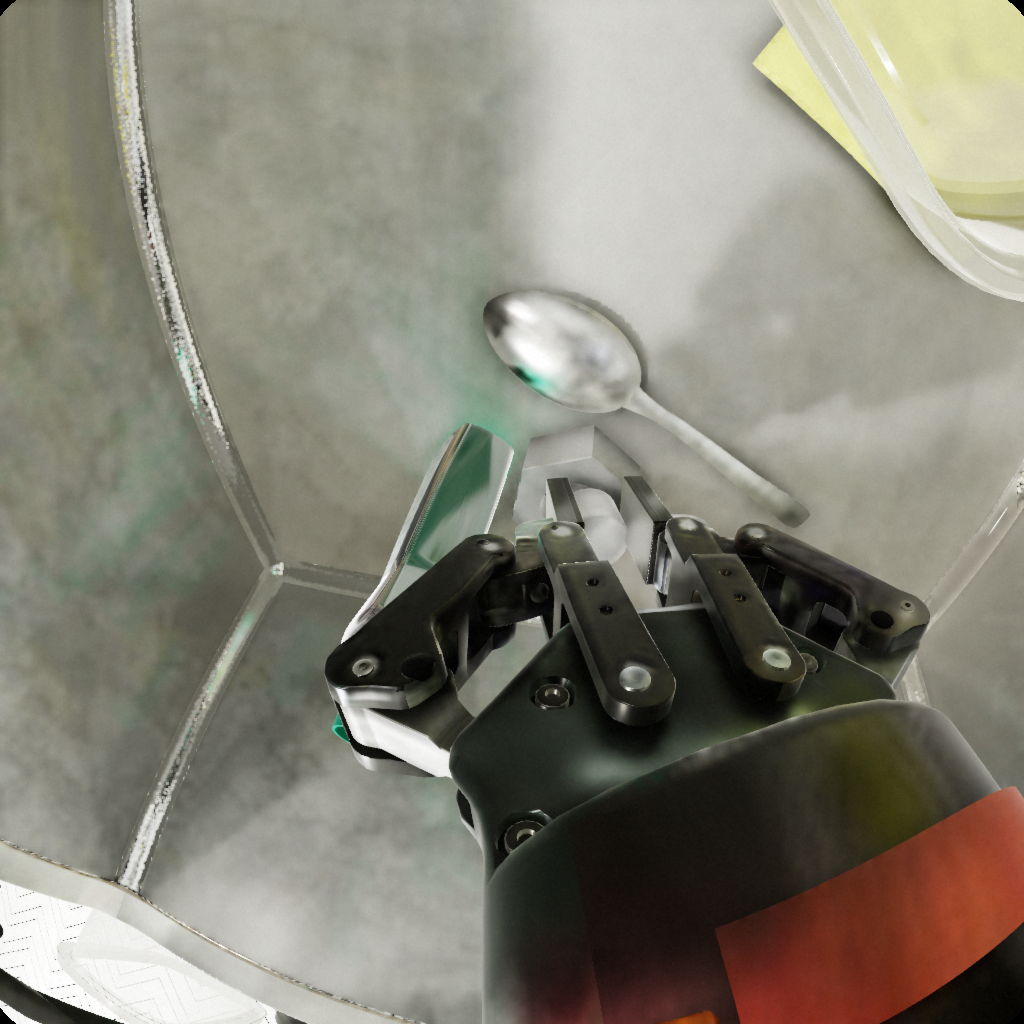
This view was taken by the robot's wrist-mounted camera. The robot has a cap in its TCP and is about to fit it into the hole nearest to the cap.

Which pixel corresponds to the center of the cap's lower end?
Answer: [585, 515]
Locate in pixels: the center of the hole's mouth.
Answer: [573, 509]
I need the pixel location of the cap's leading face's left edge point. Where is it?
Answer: [554, 516]
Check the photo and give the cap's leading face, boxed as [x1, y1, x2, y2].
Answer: [554, 488, 615, 541]
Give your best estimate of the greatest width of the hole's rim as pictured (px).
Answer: 67 px
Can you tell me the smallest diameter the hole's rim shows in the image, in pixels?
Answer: 50 px
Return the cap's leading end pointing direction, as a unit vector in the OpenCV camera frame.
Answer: [-0.09, -0.53, 0.85]
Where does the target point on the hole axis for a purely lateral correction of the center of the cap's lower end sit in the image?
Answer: [572, 517]
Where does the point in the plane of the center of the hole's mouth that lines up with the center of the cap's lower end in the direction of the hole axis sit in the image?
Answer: [586, 507]
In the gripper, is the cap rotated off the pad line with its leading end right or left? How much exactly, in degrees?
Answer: Left, 2.3°
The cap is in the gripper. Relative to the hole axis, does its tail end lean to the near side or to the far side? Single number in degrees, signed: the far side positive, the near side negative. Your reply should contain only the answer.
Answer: -11.7
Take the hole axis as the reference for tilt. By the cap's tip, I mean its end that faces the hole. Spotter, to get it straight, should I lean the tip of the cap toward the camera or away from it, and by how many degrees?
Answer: Toward the camera, 11.7°
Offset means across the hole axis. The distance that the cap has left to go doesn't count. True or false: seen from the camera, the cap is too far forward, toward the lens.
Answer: True
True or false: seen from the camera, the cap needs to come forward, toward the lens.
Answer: False
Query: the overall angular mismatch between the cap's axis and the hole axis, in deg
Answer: 19.3°
